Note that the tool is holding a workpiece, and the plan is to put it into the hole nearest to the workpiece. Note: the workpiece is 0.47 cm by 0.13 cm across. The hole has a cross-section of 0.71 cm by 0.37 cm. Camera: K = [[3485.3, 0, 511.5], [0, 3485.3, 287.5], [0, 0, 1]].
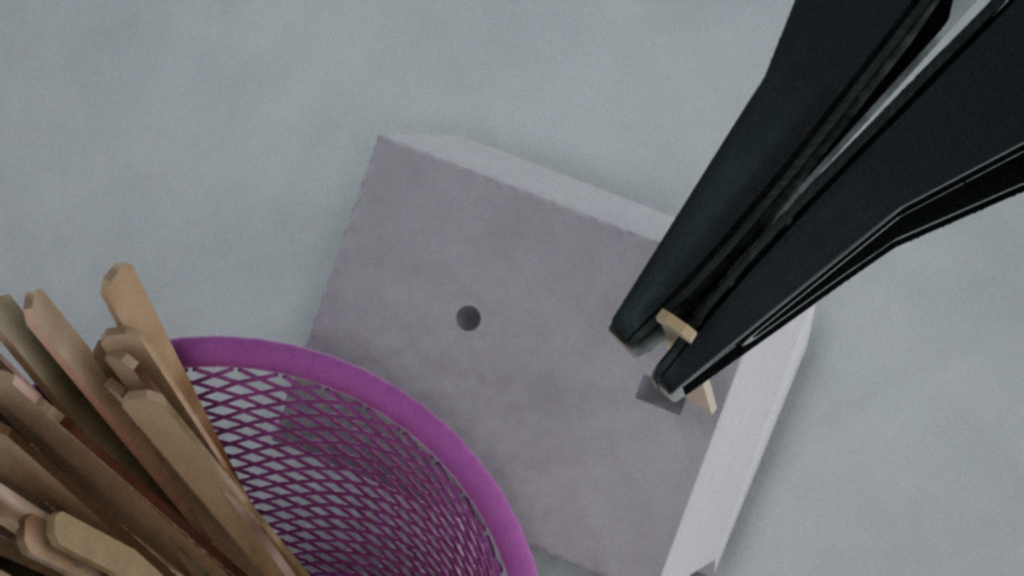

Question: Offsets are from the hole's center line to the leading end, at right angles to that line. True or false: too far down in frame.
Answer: True
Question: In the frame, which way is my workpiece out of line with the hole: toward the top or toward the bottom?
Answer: bottom
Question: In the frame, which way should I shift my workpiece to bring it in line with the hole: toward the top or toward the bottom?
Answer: top
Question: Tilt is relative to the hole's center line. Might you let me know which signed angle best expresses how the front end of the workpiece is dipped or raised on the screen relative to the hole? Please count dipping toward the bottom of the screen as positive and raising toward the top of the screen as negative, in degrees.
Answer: +9°
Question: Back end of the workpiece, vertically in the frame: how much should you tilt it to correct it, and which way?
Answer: 9°, down
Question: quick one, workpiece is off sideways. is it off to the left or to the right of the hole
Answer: to the right
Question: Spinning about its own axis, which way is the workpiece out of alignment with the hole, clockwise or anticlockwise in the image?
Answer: It's out clockwise.
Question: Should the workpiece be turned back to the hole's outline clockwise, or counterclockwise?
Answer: counterclockwise
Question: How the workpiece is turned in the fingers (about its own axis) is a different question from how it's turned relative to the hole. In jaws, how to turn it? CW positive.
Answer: +9°
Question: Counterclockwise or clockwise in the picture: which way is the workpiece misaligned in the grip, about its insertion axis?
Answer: counterclockwise
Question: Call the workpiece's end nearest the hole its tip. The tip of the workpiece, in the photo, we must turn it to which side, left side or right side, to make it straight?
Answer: right
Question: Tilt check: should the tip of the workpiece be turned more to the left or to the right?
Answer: right
